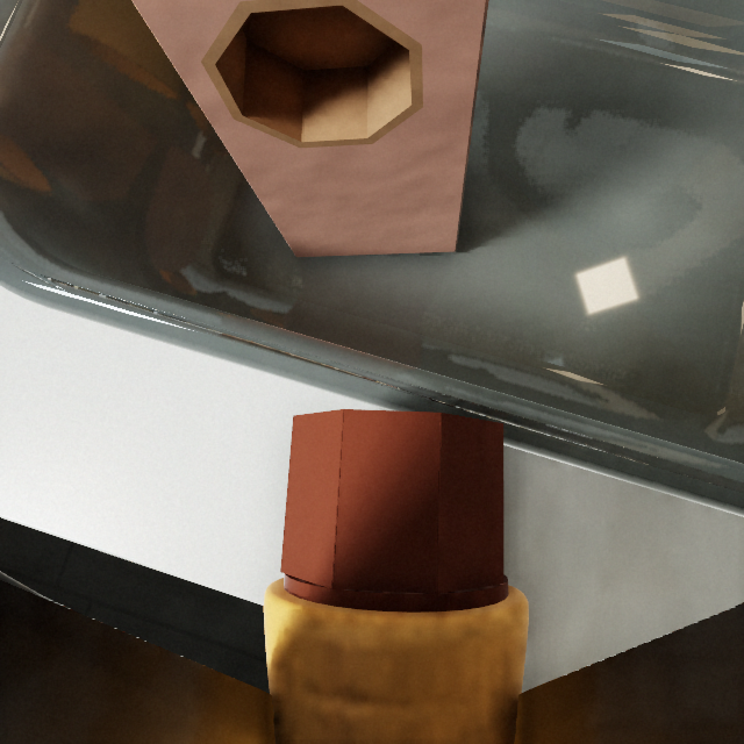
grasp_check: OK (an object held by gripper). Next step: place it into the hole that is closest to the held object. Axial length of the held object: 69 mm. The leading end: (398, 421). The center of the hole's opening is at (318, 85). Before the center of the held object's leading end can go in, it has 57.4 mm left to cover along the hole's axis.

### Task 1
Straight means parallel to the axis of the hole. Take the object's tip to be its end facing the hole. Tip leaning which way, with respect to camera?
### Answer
Away from the camera.
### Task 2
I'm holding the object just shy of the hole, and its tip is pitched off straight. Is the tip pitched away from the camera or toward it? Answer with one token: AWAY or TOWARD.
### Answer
AWAY
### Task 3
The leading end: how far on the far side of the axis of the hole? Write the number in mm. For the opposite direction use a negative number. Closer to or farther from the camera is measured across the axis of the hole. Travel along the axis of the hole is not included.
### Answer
-1.1
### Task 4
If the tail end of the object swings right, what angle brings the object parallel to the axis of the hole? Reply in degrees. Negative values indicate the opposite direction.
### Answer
1
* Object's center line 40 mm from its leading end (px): (394, 716)
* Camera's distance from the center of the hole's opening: 10.3 cm
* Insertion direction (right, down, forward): [0.01, -0.99, 0.17]
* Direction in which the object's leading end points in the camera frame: [0.02, -0.98, 0.21]
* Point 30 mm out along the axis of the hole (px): (314, 251)
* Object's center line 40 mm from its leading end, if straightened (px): (399, 711)
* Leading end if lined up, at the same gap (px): (309, 421)
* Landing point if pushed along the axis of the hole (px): (397, 83)
